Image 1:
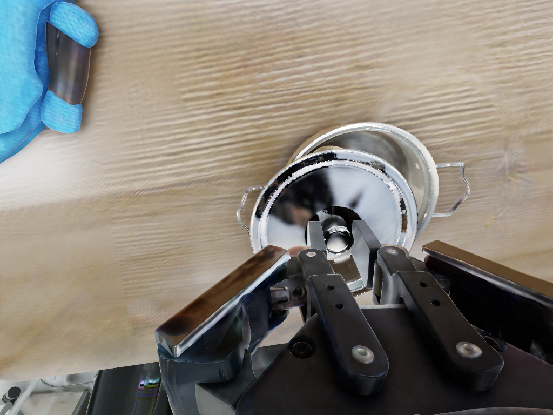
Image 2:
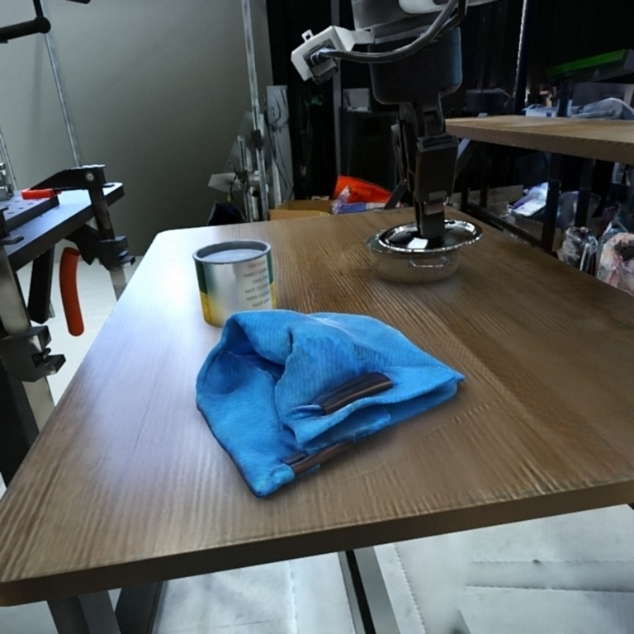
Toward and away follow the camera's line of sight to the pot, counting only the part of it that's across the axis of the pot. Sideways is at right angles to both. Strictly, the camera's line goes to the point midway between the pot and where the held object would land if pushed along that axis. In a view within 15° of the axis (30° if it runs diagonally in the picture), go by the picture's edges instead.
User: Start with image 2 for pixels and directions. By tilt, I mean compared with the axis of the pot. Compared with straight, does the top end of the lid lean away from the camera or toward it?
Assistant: toward

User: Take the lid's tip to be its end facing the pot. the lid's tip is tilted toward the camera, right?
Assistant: no

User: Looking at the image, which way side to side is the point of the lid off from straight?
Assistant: Right

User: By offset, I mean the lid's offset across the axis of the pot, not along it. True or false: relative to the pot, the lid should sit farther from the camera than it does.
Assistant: True

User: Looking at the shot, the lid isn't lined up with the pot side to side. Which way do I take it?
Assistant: Left
